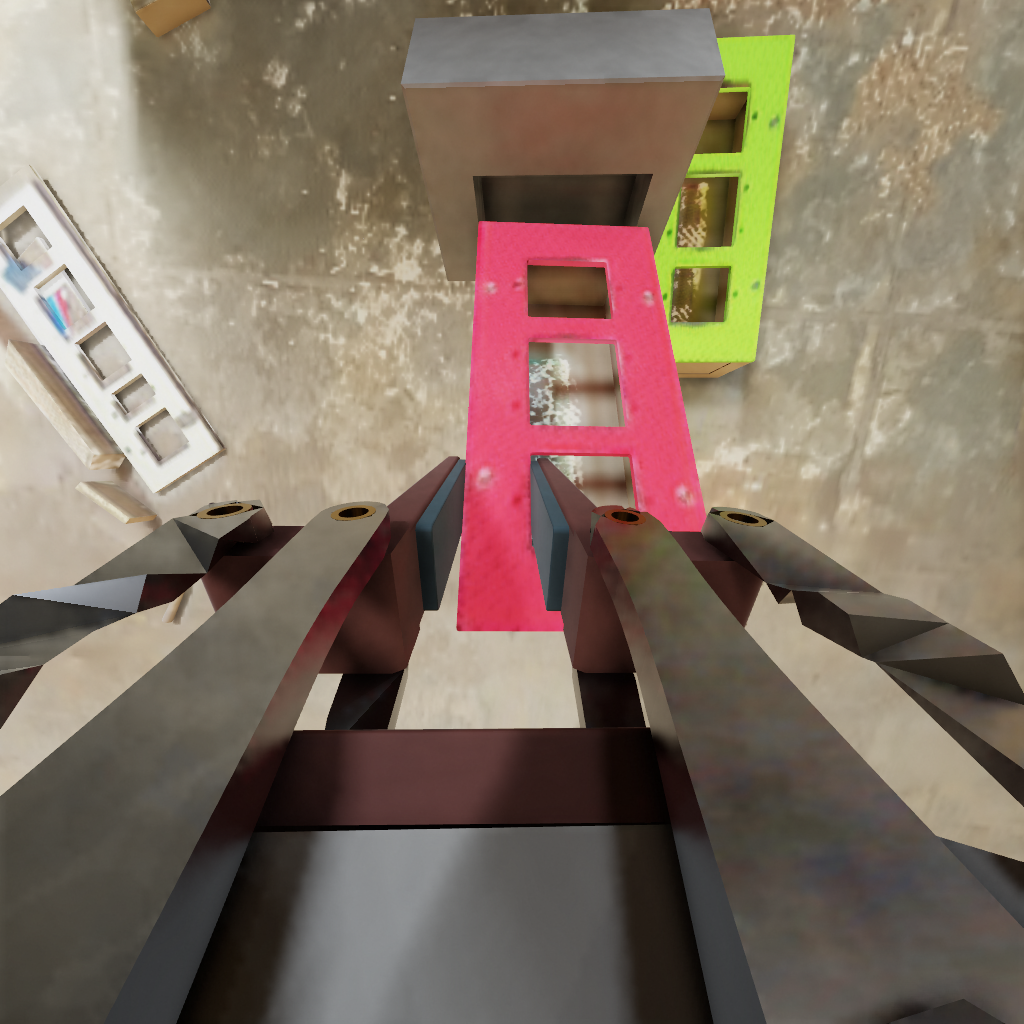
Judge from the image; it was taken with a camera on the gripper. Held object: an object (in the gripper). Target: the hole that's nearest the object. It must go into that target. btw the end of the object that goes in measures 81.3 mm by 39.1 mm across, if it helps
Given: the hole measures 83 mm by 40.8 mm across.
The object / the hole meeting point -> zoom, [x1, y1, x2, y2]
[330, 60, 870, 600]
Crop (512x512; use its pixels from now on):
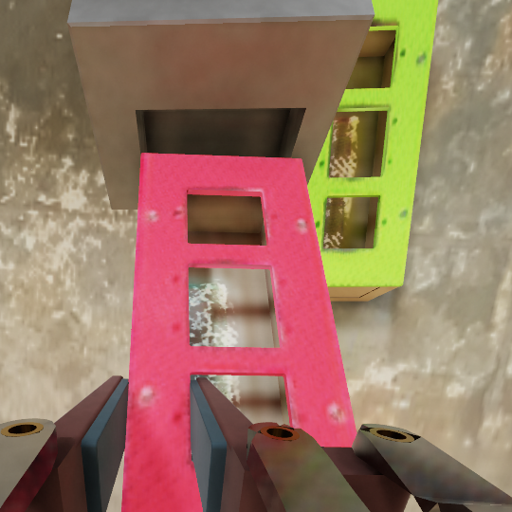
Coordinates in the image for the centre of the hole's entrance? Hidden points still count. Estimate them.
(215, 157)
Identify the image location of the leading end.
(215, 197)
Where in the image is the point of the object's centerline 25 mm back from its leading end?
(217, 229)
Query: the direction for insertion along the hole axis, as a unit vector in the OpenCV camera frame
[0.04, -0.97, 0.26]
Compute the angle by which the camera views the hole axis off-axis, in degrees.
32°
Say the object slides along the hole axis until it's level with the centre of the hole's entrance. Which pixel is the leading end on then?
(215, 174)
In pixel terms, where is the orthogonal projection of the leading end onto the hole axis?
(215, 181)
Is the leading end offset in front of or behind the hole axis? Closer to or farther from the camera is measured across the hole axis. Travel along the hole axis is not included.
behind
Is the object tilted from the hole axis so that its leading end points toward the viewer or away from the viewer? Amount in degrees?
away, 2°
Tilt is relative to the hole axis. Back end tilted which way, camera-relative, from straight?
Toward the camera.
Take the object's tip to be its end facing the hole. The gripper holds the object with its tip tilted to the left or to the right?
The tip is tilted to the left.
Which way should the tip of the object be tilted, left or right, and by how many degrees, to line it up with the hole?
Right, 2 degrees
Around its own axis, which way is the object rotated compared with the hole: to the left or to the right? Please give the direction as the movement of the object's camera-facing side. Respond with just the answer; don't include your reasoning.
right
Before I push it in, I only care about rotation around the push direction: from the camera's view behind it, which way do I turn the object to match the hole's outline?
Counterclockwise
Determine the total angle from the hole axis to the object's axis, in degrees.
3°
